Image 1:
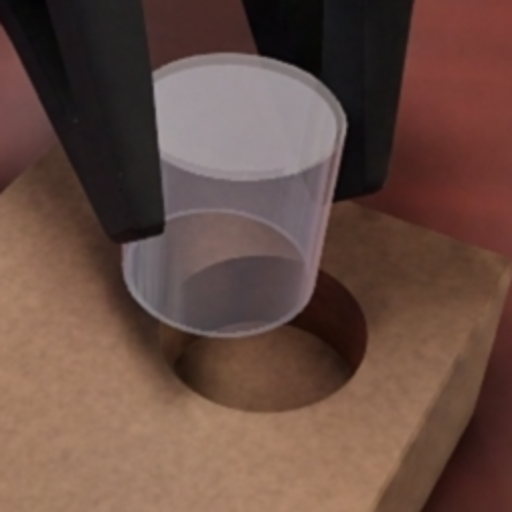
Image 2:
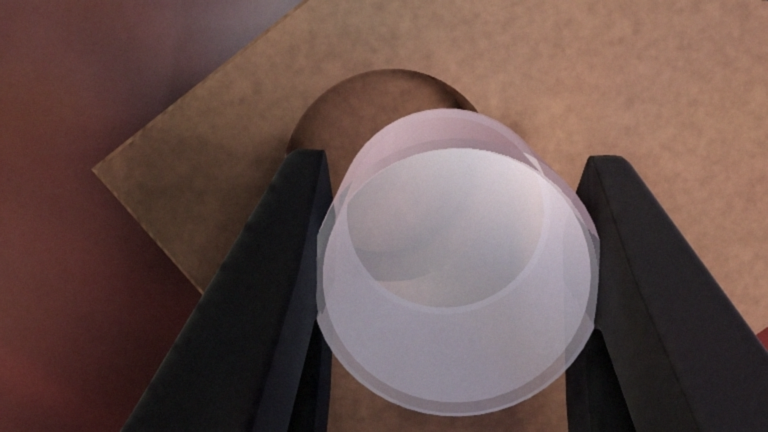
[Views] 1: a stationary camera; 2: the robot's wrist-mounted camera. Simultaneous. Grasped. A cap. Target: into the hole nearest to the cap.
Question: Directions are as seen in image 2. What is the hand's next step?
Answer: Swing the cap's tail end 6.2° to the right, pivoting on its leading end. Move the cap 5.3 mm to the left and 2.3 mm toward the top of the picture. Then push it straight in.
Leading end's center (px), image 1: (218, 268)
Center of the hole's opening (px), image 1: (261, 328)
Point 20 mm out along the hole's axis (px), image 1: (264, 223)
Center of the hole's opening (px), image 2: (391, 178)
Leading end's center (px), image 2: (444, 215)
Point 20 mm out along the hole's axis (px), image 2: (406, 212)
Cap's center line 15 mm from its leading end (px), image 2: (450, 252)
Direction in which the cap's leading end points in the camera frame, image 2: [0.04, -0.24, 0.97]
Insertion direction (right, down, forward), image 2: [-0.07, -0.23, 0.97]
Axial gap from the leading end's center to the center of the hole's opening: 12.0 mm
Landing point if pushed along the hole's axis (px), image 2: (431, 195)
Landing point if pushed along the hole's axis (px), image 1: (219, 328)

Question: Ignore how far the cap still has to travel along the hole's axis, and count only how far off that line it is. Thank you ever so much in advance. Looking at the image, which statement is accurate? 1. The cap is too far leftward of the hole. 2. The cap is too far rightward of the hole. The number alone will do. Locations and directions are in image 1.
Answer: 1

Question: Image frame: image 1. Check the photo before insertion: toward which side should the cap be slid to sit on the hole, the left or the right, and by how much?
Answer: The right, 5.8 mm
